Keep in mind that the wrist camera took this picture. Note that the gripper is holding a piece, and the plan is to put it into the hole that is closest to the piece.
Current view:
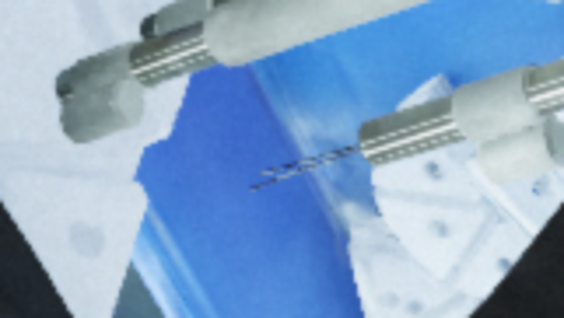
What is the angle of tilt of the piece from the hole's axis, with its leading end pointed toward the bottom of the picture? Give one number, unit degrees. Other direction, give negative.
0.6
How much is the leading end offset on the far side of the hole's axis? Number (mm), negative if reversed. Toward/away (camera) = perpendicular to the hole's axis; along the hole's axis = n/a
1.6
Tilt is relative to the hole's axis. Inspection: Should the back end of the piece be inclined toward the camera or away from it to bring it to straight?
The back end should be inclined 3.8° toward the camera.
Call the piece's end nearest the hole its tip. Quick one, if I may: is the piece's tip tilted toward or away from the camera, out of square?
Toward
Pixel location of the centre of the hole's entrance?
(84, 236)
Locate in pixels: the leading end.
(254, 181)
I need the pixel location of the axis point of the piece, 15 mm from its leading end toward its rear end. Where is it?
(421, 129)
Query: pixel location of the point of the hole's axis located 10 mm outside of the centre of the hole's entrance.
(179, 209)
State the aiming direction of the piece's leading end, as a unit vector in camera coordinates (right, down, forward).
[-0.84, 0.26, 0.47]
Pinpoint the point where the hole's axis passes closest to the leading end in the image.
(242, 190)
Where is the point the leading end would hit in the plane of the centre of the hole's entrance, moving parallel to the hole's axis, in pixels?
(96, 228)
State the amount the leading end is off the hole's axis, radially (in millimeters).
1.6
